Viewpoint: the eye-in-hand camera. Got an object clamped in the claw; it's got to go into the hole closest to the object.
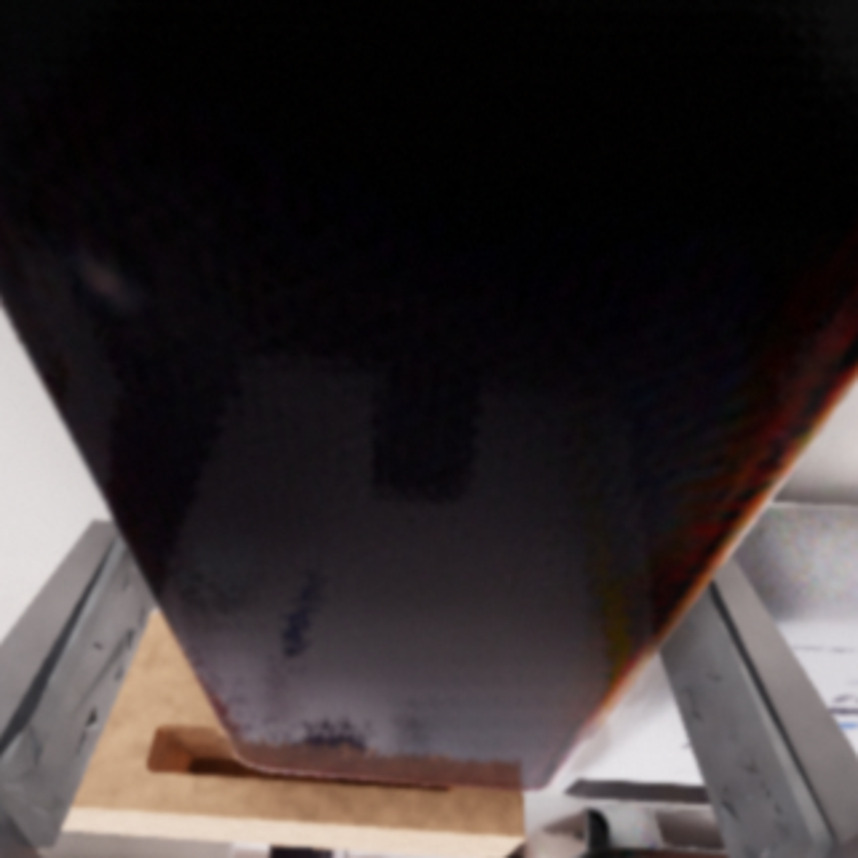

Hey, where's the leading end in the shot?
[396, 767]
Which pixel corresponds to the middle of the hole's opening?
[302, 756]
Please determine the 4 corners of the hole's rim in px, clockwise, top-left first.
[157, 723], [457, 742], [457, 792], [143, 771]
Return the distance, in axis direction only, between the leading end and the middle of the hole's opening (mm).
2 mm
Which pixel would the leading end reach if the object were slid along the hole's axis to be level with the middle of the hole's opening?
[396, 769]
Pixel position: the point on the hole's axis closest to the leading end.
[301, 754]
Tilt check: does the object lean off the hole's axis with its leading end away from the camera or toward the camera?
Toward
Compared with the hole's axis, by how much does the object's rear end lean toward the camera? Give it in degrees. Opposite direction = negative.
-3.8
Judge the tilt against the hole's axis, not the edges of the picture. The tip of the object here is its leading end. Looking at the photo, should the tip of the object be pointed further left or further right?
It should be pointed further right.
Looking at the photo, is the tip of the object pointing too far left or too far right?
It's pointing too far left.
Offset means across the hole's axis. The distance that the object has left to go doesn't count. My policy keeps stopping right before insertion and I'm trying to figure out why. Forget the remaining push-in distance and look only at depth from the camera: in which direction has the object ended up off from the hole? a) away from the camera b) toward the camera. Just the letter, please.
b
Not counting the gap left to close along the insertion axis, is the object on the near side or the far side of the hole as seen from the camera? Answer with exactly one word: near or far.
near
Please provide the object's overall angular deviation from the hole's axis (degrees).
4.5°
